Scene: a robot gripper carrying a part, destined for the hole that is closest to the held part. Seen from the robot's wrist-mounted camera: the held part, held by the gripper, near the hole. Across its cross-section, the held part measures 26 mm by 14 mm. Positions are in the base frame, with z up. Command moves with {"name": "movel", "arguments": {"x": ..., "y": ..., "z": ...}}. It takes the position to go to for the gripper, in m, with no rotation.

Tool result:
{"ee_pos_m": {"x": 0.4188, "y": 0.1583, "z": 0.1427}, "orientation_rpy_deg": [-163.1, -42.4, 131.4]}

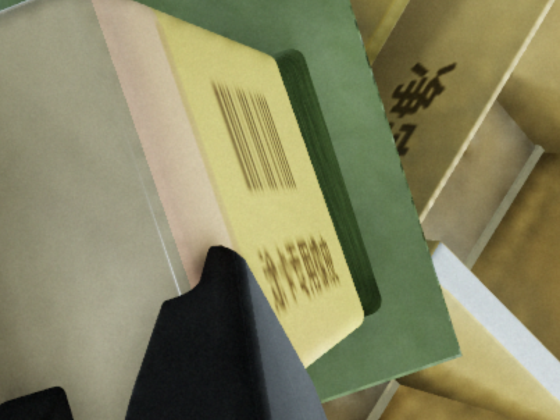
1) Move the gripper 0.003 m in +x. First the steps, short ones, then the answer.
Now at {"x": 0.4188, "y": 0.1583, "z": 0.1427}
Move by {"x": 0.0030, "y": 0.0000, "z": 0.0000}
x: 0.4188 + 0.0030 = 0.4218
y: 0.1583 + 0.0000 = 0.1583
z: 0.1427 + 0.0000 = 0.1427
Final answer: {"name": "movel", "arguments": {"x": 0.4218, "y": 0.1583, "z": 0.1427}}
